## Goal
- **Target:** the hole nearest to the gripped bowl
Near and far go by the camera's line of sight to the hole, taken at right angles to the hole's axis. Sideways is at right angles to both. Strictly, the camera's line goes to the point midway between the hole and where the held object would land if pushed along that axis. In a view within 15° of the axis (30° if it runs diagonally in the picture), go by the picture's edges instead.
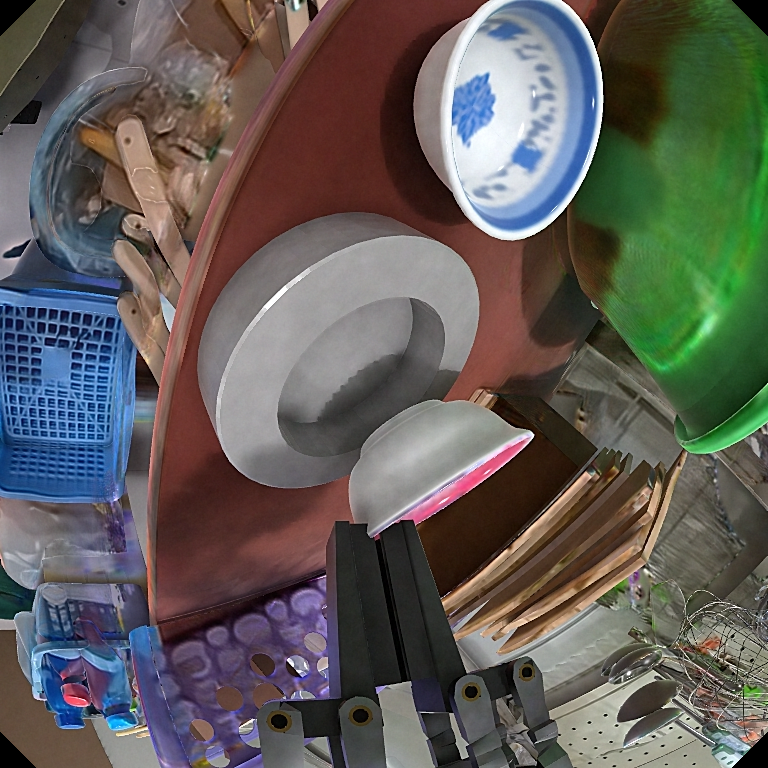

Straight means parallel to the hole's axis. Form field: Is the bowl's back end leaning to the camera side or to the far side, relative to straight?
The back end leans 8° to the far side.

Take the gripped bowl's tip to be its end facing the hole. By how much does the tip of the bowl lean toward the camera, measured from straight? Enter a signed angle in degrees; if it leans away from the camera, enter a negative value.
8°

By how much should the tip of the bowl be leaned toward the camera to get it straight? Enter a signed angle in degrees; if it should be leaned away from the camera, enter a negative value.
-8°

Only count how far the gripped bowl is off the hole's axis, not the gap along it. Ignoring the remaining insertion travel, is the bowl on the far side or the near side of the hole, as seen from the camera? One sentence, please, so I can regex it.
It is on the far side.

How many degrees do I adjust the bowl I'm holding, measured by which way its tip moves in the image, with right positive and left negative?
-8°

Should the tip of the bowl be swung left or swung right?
It should be swung left.

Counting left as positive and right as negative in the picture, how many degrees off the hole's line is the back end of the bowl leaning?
8°
